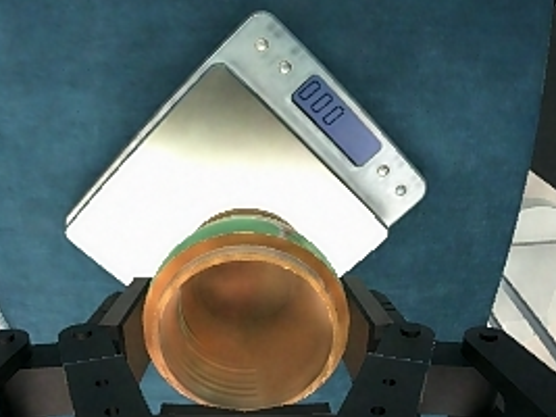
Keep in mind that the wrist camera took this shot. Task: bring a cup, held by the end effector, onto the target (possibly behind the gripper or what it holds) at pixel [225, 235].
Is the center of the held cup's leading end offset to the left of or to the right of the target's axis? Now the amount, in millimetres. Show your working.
Leading end at [245, 270], target at [225, 235]
Gap along the axis ≈ 19.9 mm
Pushed straight on, it lands at [245, 244]
Its miss has a component of 20.3 px to the right
Scale that way ≈ 2.5 px/mm
Offset = 20.3 / 2.5 = 8.1 mm
Answer: 8.1 mm right
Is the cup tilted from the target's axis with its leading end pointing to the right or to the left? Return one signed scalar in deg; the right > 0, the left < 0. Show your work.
Leading end at [245, 270]
50 mm back along its center line: [246, 338]
If it were straight, that would be at [247, 364]
The difference has a component of 2.4 px to the left
At about 3.63 px/mm, that's 2.4 / 3.63 = 0.7 mm
Its tail end leans asin(0.7 / 50) = 1° that way, so its leading end points to the right
Answer: 1
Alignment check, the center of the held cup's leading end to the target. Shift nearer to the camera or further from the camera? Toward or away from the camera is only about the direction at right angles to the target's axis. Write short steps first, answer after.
Leading end at [245, 270], target at [225, 235]
Gap along the axis ≈ 19.9 mm
Pushed straight on, it lands at [245, 244]
Its miss has a component of 8.4 px further from the camera
Scale that way ≈ 2.19 px/mm
Offset = 8.4 / 2.19 = 3.8 mm
Answer: Nearer
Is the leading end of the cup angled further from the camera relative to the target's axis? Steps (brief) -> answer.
Leading end at [245, 270]
50 mm back along its center line: [246, 338]
If it were straight, that would be at [247, 364]
The difference has a component of 24.1 px nearer to the camera
At about 2.66 px/mm, that's 24.1 / 2.66 = 9.1 mm
Its tail end leans asin(9.1 / 50) = 10° that way, so its leading end points further from the camera
Answer: Yes
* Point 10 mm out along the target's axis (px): [224, 247]
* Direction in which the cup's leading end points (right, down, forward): [0.00, -0.25, 0.97]
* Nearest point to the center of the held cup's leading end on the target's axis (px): [223, 261]
